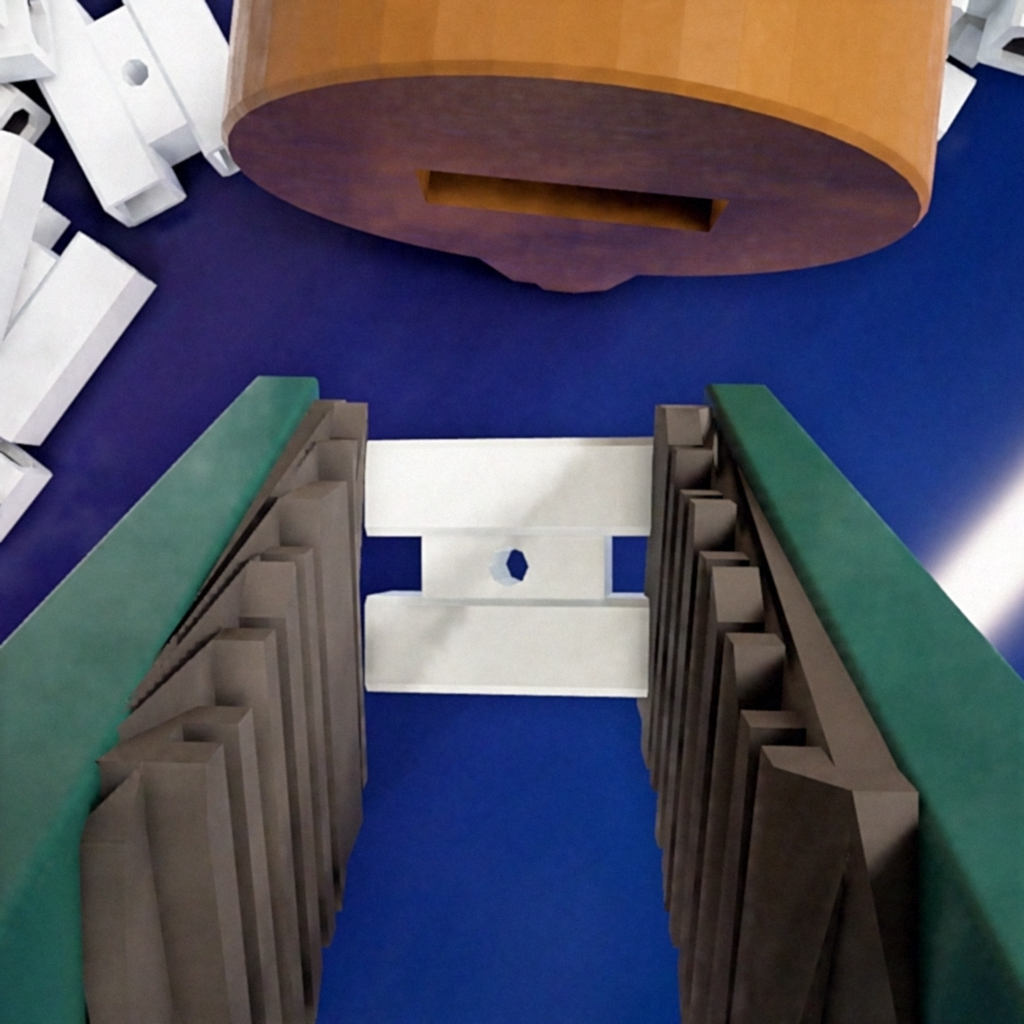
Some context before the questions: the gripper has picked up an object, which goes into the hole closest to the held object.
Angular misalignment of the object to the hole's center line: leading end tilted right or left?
left
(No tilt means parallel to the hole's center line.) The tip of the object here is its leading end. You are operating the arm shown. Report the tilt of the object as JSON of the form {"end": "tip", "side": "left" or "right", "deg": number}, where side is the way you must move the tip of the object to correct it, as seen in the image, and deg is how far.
{"end": "tip", "side": "right", "deg": 6}
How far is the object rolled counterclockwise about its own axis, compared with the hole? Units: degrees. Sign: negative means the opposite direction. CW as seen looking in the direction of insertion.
8
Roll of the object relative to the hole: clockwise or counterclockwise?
counterclockwise
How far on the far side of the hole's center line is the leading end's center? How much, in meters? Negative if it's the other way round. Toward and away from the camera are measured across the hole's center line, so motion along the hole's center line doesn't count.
-0.0001
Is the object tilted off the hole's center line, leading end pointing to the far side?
yes
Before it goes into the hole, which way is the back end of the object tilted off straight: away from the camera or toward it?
The back end is tilted 2° toward the camera.
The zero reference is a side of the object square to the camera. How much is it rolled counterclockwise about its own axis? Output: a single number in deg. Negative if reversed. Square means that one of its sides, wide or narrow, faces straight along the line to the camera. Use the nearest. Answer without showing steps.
9
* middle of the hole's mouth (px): [569, 202]
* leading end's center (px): [516, 442]
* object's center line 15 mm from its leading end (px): [516, 653]
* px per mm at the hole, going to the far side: 3.7
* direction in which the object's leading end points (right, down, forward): [0.00, -1.00, 0.02]
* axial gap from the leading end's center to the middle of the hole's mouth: 0.0174 m
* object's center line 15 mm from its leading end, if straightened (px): [494, 651]
